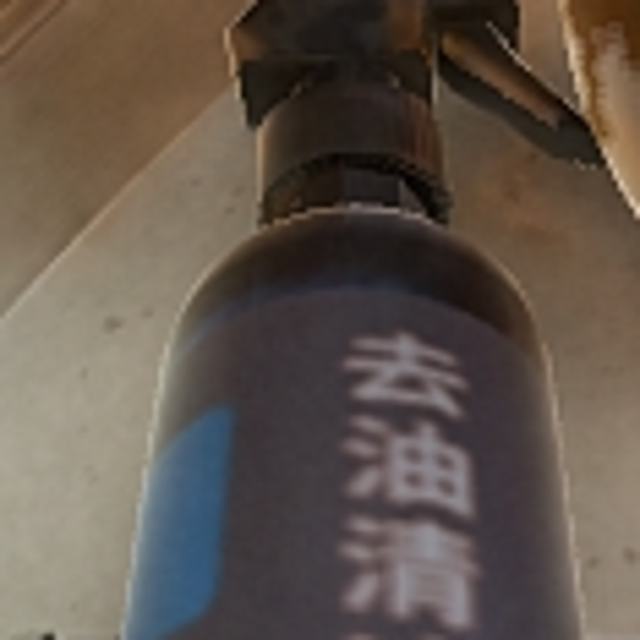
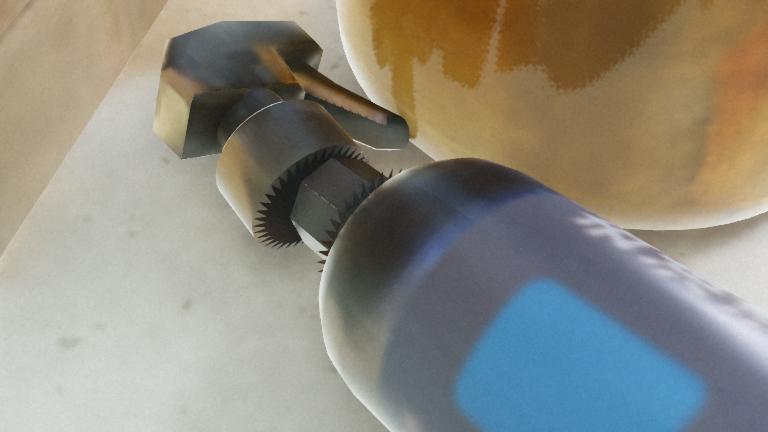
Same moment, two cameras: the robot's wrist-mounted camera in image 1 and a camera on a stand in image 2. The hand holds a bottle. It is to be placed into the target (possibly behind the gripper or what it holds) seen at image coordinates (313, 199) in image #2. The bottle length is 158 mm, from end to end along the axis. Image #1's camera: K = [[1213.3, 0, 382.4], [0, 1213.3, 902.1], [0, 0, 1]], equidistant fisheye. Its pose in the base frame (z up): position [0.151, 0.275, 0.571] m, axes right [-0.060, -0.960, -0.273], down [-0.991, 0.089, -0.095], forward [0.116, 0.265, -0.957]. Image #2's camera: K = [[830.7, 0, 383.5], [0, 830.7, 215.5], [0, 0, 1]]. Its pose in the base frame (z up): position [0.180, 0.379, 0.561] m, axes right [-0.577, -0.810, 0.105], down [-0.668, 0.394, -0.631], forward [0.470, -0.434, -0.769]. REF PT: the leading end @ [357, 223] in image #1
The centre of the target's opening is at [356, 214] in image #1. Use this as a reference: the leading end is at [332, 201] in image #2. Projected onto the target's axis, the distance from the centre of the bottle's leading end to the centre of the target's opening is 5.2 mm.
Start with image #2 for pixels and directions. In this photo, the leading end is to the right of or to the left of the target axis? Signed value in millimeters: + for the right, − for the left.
2.8
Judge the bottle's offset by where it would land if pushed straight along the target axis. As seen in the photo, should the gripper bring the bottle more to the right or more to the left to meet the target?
It should bring it more to the left.
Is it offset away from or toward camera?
Toward
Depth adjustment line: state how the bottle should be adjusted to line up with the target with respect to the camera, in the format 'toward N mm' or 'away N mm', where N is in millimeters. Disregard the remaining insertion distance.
away 3.0 mm
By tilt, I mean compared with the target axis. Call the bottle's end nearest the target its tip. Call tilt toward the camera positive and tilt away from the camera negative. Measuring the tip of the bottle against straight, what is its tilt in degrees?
-14.2°
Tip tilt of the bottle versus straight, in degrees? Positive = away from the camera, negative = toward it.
+14.2°
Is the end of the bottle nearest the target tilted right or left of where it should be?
left
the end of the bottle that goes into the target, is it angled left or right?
left
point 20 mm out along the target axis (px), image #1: [363, 317]
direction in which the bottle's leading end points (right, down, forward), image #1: [-0.01, -0.92, 0.39]
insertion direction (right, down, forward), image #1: [-0.06, -0.99, 0.12]
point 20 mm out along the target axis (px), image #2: [367, 264]
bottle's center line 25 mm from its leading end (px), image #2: [408, 259]
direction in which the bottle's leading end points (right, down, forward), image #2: [-0.60, -0.45, 0.66]
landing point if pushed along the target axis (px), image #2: [319, 185]
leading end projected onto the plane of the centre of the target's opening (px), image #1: [356, 197]
